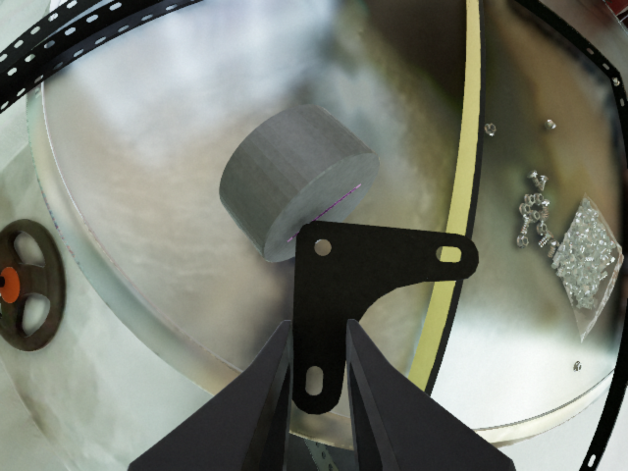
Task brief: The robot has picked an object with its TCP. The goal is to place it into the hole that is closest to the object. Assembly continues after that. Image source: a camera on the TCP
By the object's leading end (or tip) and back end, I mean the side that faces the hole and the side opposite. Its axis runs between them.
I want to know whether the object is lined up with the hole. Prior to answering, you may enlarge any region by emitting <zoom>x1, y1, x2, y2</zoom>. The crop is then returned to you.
<zoom>190, 110, 510, 430</zoom>
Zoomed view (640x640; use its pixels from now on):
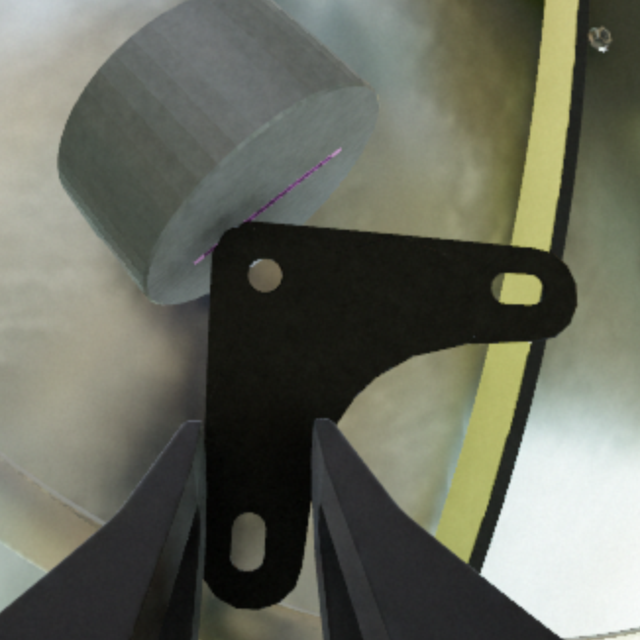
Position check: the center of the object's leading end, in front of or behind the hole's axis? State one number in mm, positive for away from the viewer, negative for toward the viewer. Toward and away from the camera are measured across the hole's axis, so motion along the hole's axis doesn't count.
-15.2
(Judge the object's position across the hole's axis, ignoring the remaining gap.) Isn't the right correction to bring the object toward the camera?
No
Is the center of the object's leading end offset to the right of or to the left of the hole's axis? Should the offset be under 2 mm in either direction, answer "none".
Left
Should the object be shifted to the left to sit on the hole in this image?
No
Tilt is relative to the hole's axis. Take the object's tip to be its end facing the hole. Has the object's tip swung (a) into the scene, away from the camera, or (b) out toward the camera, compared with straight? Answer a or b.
b
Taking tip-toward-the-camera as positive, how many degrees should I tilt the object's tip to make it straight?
-7 degrees
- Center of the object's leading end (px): (225, 231)
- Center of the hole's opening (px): (270, 203)
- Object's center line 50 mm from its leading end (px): (401, 426)
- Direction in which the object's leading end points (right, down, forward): [-0.66, -0.73, 0.17]
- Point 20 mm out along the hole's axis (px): (332, 271)
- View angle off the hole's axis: 72°
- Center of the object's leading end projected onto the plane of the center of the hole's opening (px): (215, 220)
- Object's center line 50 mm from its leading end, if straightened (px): (402, 432)
